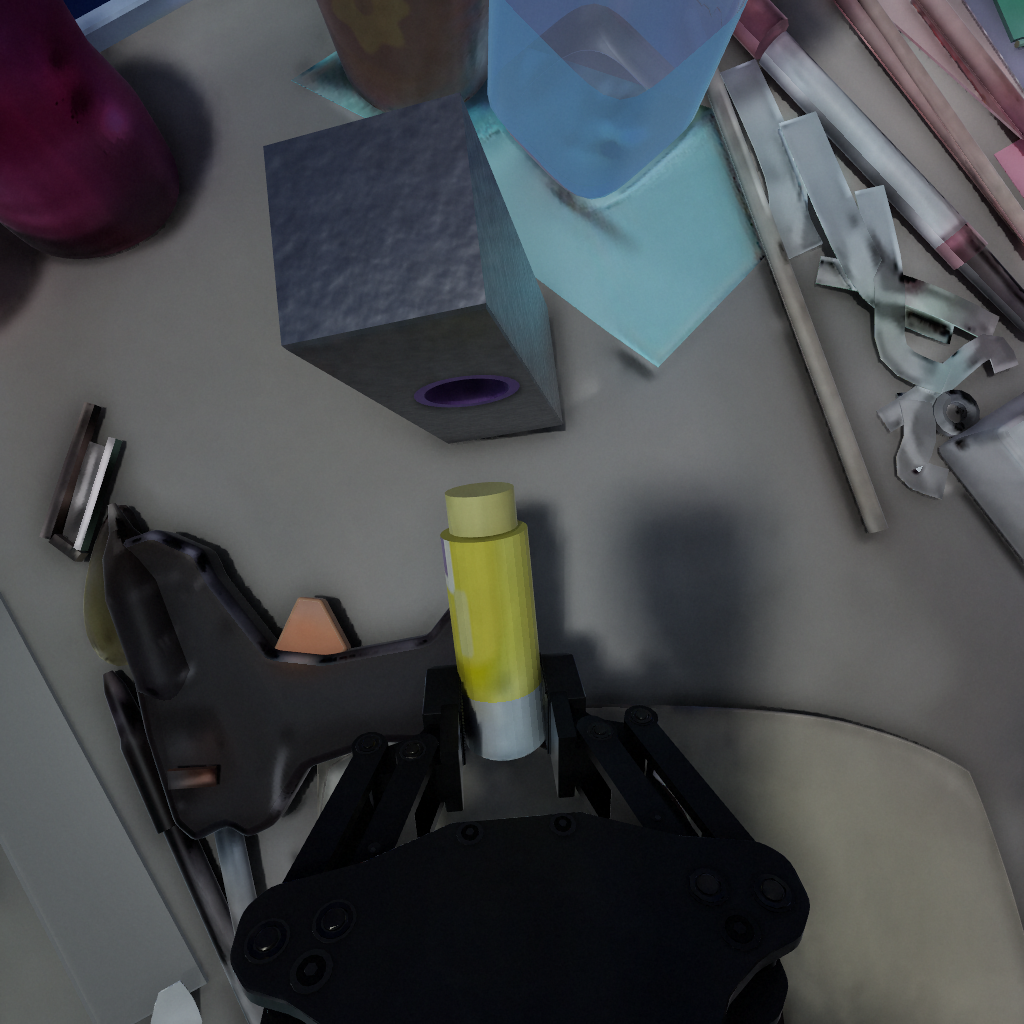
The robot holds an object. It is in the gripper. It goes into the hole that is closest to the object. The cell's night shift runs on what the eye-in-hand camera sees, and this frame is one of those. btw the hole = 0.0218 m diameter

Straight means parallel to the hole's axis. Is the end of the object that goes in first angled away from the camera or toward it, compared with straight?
toward

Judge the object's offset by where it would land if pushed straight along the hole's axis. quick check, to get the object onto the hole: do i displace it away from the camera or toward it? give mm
away from the camera, 10.8 mm

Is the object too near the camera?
Yes
